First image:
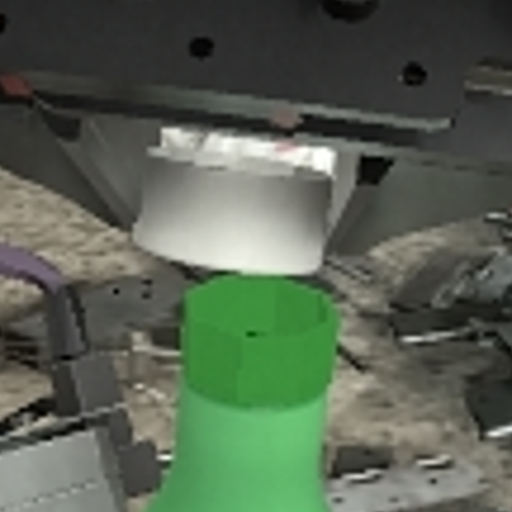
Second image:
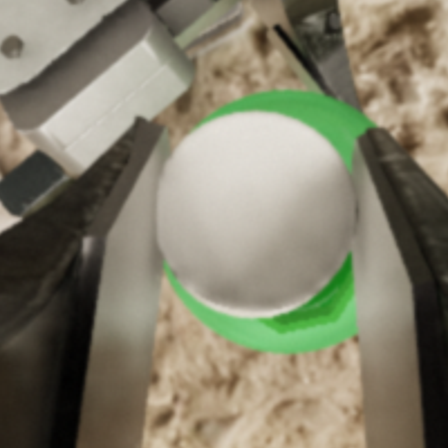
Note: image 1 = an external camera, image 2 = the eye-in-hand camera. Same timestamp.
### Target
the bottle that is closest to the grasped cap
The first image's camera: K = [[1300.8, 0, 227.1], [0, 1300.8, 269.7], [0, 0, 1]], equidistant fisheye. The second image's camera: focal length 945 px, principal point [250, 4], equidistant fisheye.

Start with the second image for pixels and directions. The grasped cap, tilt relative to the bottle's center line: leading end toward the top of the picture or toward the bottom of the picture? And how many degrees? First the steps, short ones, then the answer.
Leading end at [253, 225]
10 mm back along its center line: [254, 214]
If it were straight, that would be at [251, 229]
The difference has a component of 15.3 px toward the top of the picture
At about 6.65 px/mm, that's 15.3 / 6.65 = 2.3 mm
Its back end leans asin(2.3 / 10) = 13° that way, so its leading end points toward the bottom of the picture
Final answer: down, 13°
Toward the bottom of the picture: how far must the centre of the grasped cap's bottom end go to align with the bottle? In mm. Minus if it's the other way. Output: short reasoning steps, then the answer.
Leading end at [253, 225], bottle at [293, 261]
Gap along the axis ≈ 5.1 mm
Pushed straight on, it lands at [254, 223]
Its miss has a component of 37.7 px toward the top of the picture
Scale that way ≈ 6.0 px/mm
Offset = 37.7 / 6.0 = 6.3 mm
Final answer: +6.3
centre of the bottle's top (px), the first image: [261, 305]
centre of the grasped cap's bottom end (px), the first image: [225, 255]
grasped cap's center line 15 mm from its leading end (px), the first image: [239, 161]
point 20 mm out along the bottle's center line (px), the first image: [273, 183]
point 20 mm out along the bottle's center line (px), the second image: [295, 275]
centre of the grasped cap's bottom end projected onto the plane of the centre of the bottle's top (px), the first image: [223, 285]
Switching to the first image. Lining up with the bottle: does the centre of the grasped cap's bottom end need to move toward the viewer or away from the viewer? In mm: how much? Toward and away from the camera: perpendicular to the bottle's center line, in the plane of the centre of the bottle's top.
toward, 6.5 mm
